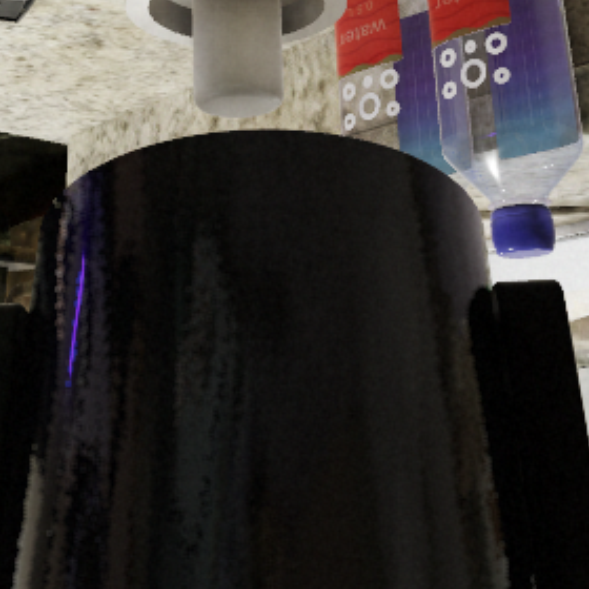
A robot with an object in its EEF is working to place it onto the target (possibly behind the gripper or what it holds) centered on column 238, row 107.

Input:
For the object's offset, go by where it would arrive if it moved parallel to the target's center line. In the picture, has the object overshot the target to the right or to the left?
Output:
It has overshot to the right.
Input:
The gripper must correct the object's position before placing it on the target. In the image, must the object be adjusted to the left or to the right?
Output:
To the left
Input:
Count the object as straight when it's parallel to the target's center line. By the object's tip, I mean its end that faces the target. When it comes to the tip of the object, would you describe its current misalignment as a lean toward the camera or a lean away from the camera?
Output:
Away
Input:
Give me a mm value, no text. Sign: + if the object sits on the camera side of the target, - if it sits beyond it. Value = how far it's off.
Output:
6.4
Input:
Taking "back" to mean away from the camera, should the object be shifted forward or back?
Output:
back
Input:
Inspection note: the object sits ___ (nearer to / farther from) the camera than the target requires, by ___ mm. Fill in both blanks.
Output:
Nearer to, 6.4 mm
